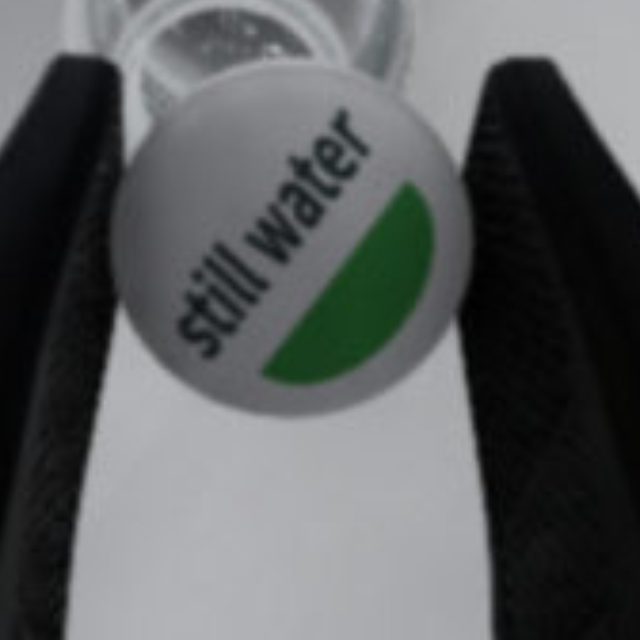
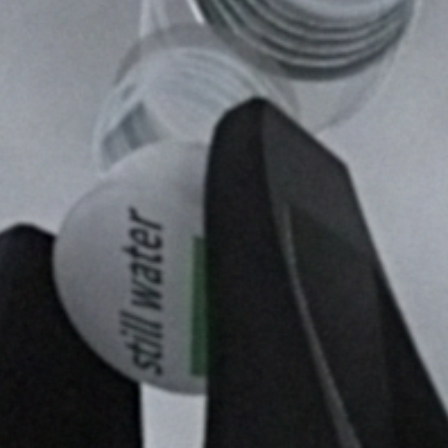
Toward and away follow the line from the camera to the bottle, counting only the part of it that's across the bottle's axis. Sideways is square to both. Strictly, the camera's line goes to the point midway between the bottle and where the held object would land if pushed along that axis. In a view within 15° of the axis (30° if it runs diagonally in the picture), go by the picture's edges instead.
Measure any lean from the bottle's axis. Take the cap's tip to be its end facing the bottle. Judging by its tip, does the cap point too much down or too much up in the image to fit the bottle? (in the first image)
down
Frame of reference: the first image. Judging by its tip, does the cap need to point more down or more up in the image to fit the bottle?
up
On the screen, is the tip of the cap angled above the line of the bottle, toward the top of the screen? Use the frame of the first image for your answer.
No
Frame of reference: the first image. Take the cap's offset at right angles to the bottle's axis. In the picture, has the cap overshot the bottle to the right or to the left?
It has overshot to the right.
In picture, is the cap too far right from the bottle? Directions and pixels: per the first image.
Yes
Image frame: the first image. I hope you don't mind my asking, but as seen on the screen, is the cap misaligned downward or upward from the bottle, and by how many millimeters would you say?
Downward, 7.8 mm
